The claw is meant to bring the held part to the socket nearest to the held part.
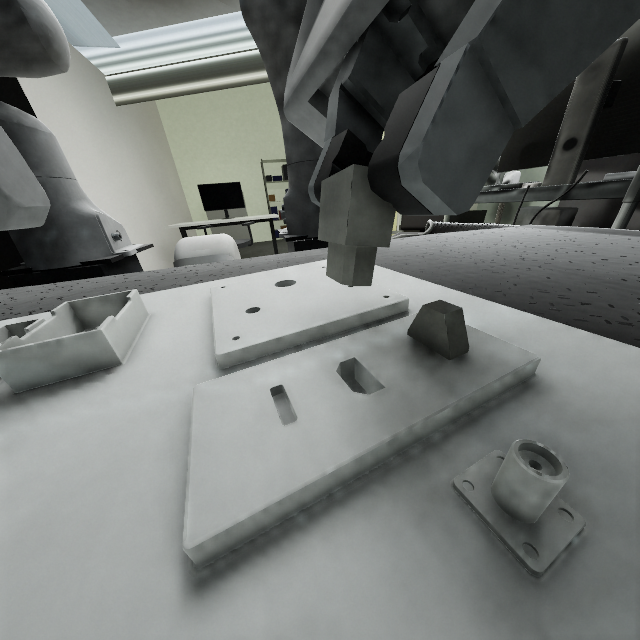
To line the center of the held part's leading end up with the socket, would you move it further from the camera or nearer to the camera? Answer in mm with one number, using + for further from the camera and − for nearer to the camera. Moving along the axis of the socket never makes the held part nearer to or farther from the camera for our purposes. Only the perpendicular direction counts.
-3.4

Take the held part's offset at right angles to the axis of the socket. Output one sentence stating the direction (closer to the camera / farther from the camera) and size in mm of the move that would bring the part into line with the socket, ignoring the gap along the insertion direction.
Move it 3.4 mm closer to the camera.

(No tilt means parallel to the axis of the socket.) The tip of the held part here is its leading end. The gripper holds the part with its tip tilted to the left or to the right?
The tip is tilted to the left.

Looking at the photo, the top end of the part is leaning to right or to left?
right

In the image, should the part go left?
No

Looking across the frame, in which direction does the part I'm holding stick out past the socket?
To the left.

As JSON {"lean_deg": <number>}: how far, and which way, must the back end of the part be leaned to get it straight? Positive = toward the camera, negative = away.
{"lean_deg": 7}

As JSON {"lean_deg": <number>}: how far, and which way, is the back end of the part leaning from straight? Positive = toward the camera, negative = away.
{"lean_deg": -7}

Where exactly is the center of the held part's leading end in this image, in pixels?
(345,279)

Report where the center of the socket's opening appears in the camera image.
(356,375)

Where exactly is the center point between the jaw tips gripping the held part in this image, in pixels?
(361,211)

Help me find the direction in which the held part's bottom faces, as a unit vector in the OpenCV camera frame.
[-0.07, 0.93, 0.36]

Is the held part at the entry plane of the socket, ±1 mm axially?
no

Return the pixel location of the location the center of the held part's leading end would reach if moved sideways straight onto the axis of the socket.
(355,282)

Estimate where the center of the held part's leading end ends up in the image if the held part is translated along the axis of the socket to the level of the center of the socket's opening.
(348,368)
